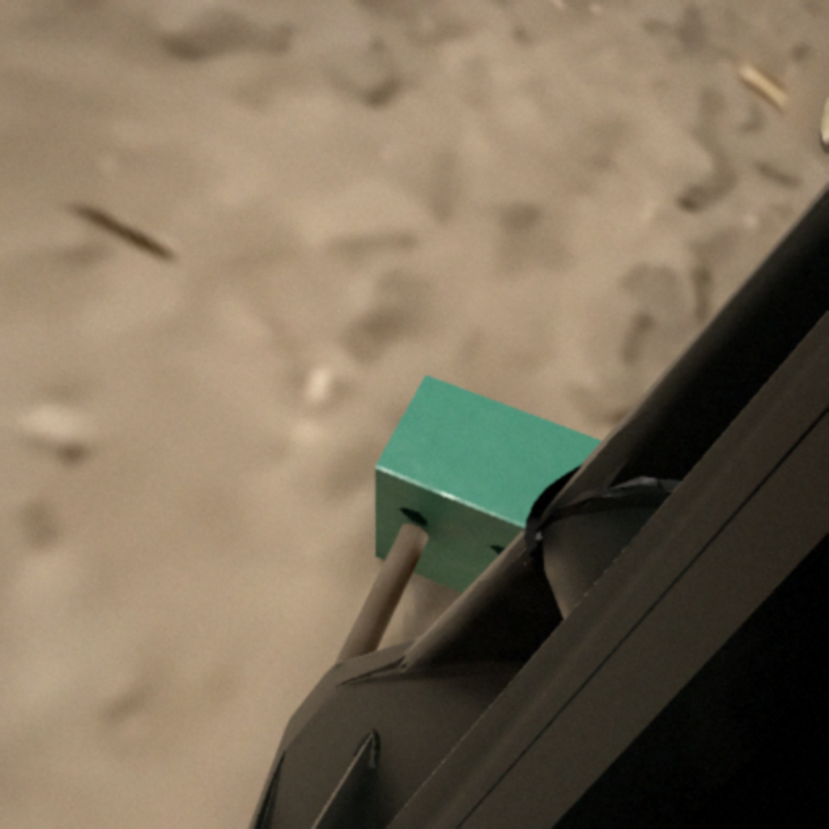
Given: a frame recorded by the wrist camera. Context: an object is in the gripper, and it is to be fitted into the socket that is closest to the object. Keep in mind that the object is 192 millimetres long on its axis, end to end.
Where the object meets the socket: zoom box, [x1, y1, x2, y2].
[320, 480, 520, 680]
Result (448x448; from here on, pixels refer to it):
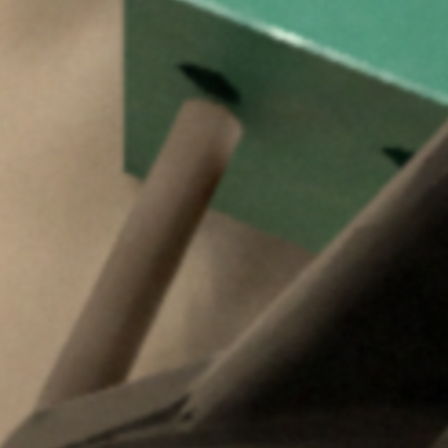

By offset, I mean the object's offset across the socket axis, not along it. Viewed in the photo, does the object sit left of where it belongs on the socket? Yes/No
No

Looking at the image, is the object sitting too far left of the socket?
No

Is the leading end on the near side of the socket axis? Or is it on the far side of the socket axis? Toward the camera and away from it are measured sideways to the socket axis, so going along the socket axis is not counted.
Far side

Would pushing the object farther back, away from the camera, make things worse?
Yes

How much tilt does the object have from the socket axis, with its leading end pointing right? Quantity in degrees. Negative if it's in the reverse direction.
-1

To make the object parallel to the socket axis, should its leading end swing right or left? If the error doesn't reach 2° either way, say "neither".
neither

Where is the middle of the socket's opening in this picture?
[208, 81]

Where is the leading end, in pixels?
[218, 115]

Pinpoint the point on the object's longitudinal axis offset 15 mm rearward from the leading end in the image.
[132, 293]

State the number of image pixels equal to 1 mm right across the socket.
14.3

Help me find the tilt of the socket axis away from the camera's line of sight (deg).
64°

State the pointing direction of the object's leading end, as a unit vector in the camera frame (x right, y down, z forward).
[0.39, -0.72, 0.57]

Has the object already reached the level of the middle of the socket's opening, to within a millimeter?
Yes

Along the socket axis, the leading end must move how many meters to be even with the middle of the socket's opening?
0.0006 m

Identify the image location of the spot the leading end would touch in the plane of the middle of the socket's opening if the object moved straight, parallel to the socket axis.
[222, 109]
